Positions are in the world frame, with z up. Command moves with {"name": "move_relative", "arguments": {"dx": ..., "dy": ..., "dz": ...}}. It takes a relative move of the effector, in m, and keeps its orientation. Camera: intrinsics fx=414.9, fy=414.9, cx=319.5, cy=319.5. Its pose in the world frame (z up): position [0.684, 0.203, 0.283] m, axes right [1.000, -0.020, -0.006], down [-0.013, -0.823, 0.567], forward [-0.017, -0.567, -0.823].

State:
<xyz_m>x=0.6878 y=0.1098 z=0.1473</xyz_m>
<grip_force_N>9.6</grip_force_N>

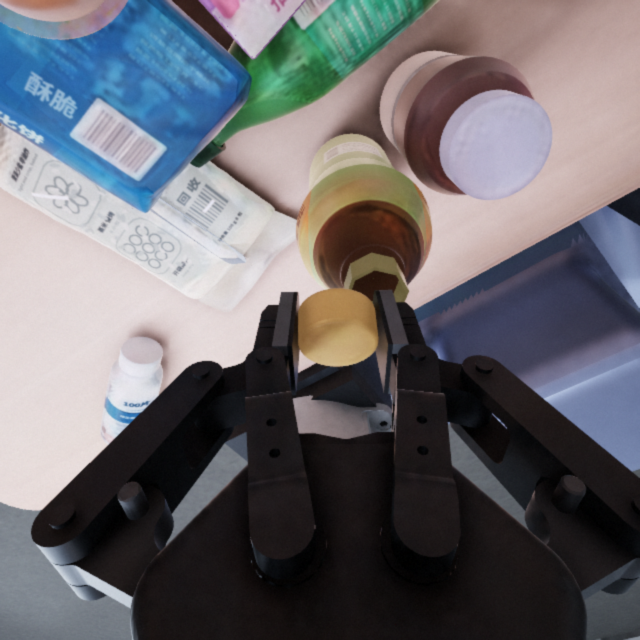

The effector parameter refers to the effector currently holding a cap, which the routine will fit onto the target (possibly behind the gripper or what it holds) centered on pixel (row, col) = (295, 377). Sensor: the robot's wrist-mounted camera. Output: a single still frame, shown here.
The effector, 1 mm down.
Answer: {"name": "move_relative", "arguments": {"dx": 0.0000, "dy": 0.0000, "dz": -0.0010}}

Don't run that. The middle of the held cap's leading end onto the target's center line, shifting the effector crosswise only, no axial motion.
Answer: {"name": "move_relative", "arguments": {"dx": 0.0165, "dy": 0.0049, "dz": 0.0000}}
